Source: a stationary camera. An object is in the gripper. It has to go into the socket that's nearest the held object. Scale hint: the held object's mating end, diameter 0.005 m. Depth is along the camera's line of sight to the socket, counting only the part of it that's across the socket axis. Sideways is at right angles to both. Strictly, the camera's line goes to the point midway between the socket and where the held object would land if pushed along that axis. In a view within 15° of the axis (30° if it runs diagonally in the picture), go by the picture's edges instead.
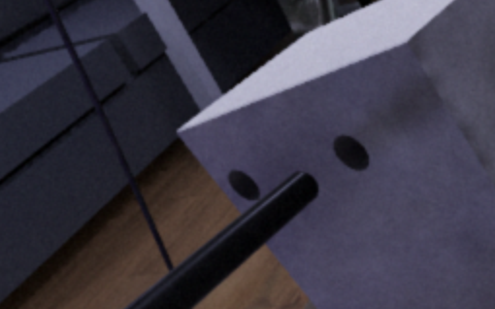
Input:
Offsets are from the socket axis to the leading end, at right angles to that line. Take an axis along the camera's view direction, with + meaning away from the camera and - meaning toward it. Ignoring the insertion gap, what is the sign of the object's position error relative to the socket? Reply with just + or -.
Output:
+
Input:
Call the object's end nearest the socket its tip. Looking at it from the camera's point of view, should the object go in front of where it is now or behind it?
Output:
front
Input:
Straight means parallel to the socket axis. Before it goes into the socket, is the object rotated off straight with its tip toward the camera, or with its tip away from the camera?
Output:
It's rotated with its tip away from the camera.
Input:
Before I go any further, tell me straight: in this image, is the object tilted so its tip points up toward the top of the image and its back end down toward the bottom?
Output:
No
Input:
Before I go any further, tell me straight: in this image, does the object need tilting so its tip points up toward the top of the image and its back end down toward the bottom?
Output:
Yes
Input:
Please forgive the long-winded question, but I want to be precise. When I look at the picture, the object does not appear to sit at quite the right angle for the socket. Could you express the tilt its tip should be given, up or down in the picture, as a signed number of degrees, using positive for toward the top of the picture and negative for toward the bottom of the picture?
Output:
+2°
